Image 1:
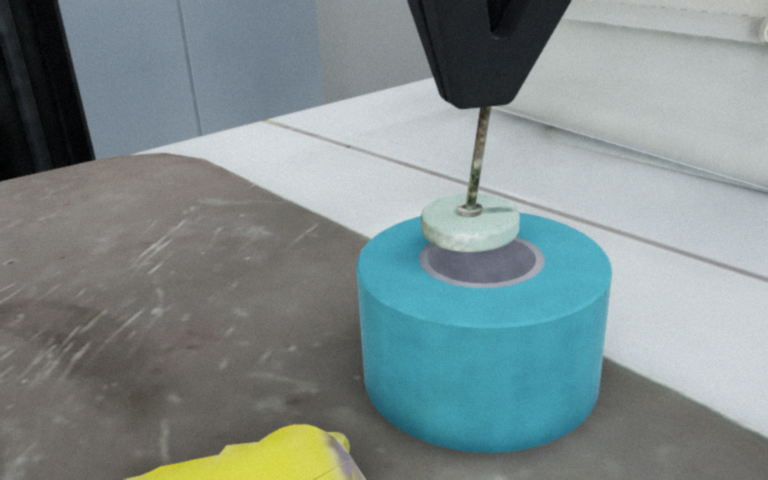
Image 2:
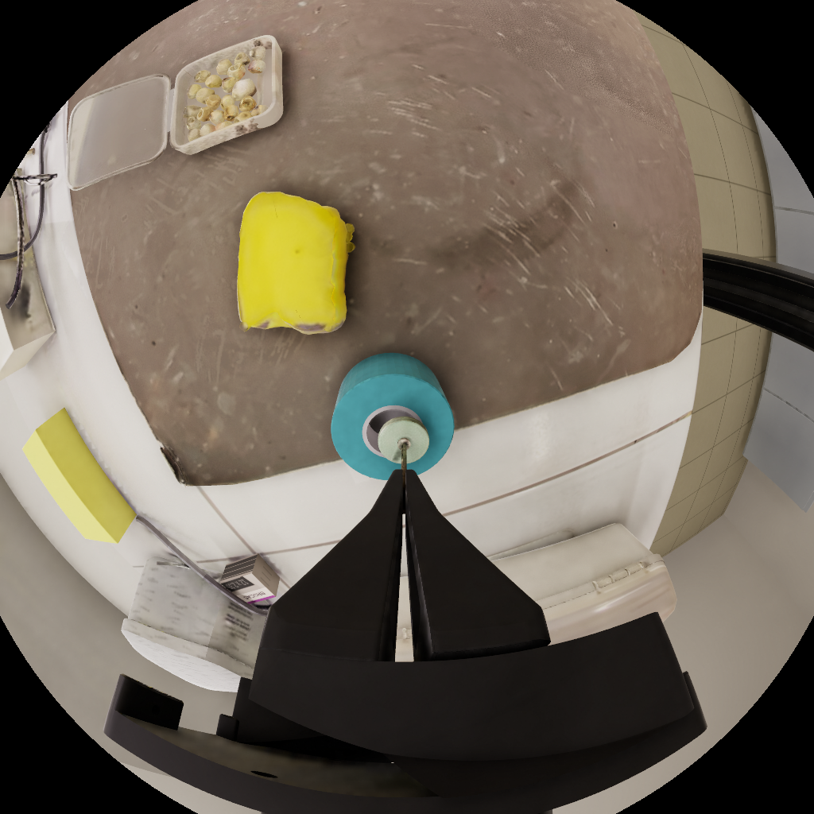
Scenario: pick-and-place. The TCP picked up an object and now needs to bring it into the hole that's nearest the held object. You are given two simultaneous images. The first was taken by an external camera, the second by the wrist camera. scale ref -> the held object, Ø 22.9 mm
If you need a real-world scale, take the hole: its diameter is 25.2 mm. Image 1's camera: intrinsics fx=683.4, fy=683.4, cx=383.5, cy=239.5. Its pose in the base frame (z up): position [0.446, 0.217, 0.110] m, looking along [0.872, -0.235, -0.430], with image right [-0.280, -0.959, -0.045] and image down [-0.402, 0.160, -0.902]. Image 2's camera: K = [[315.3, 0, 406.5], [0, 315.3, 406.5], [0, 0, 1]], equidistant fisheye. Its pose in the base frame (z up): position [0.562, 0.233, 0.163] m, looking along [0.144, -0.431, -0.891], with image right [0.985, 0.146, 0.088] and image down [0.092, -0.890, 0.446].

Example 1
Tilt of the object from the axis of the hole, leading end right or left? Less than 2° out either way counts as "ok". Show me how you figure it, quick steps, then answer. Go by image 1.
Leading end at (469, 230)
20 mm back along its center line: (469, 150)
If it were straight, that would be at (470, 149)
The difference has a component of 0.6 px left
At about 4.51 px/mm, that's 0.6 / 4.51 = 0.1 mm
Its rear end leans asin(0.1 / 20) = 0° that way
Final answer: ok
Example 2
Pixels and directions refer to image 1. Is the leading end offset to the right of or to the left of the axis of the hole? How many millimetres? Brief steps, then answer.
Leading end at (469, 230), hole at (481, 257)
Gap along the axis ≈ 5.4 mm
Pushed straight in, it lands at (469, 250)
Its miss has a component of 11.7 px left
Scale that way ≈ 4.25 px/mm
Offset = 11.7 / 4.25 = 2.8 mm
Final answer: left, 2.8 mm
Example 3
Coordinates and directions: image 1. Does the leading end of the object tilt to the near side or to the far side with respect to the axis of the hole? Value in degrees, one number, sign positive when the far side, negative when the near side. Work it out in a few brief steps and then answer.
If it were straight, the object would be seen about 65° from end-on
It's seen about 63° from end-on
Its rear end leans 65 - 63 = 2° to the near side, so its leading end points to the far side
Final answer: 2
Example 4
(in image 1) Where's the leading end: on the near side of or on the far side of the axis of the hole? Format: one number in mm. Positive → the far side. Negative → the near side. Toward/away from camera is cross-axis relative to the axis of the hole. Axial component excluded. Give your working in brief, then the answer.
Image 1: leading end at (469, 230), hole at (481, 257)
Image 2: leading end at (403, 437), hole at (393, 433)
Let g be the gap along the axis, d the offset away from image 1's camera, and s the offset to the right in image 1
s ≈ -2.8 mm
In image 1 it looks 6.4 mm out along the axis: 0.89 g + 0.45 d = 6.4
In image 2 it looks 4.4 mm across the axis (right is positive): 0.81 d - 0.58 s = 4.4
Solving: g = 5.5 mm, d = 3.4 mm
Final answer: 3.4
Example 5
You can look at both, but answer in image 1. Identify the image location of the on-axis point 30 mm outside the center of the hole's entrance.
(483, 133)
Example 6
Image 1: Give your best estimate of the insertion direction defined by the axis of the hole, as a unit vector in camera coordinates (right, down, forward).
[0.05, 0.90, 0.43]
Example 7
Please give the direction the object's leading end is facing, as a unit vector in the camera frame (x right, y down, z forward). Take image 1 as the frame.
[0.06, 0.89, 0.46]
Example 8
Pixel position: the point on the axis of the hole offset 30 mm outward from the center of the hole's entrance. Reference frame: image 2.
(397, 472)
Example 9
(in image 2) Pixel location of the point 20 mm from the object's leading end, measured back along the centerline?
(405, 463)
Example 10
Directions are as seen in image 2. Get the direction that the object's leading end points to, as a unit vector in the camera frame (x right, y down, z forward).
[-0.06, -0.42, 0.90]
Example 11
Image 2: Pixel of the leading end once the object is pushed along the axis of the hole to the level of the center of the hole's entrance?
(402, 431)
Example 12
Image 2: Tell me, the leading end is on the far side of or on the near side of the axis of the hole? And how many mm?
near side, 0.2 mm
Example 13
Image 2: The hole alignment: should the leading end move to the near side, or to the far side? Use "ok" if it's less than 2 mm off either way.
ok
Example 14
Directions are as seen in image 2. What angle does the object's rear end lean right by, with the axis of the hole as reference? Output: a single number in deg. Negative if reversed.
-1
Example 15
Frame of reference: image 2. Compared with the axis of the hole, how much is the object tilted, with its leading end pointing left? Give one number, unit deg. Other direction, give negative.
-1
